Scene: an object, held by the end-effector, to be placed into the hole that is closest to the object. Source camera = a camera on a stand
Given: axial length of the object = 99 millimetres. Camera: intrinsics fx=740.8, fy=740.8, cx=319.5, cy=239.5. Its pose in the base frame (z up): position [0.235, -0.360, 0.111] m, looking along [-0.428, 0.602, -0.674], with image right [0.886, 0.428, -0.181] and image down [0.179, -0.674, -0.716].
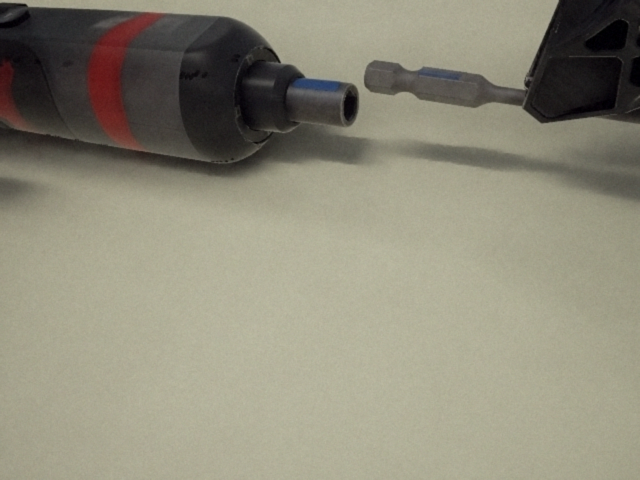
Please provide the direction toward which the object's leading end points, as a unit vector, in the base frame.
[-1.00, -0.02, 0.07]
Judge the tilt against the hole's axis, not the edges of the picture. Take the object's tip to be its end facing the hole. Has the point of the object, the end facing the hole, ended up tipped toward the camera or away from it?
Toward the camera
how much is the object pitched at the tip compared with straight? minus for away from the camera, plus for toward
+4°
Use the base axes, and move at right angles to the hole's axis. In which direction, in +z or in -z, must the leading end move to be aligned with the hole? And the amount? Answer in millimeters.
7.2 mm -z
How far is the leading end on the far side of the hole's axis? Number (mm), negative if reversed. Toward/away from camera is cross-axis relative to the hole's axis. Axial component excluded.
-2.4
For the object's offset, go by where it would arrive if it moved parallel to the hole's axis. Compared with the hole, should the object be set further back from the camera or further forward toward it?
Further back
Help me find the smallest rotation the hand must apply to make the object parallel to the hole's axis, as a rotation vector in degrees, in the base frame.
[0, -4, -1]
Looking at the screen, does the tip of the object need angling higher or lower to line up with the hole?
Lower
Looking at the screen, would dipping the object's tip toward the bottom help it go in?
Yes
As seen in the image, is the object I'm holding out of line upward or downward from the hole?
upward
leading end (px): (368,75)
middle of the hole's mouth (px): (350,105)
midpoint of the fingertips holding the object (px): (534,101)
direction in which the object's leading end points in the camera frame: [-0.91, -0.22, 0.36]
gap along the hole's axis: 4.6 mm
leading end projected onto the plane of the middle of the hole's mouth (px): (349,73)
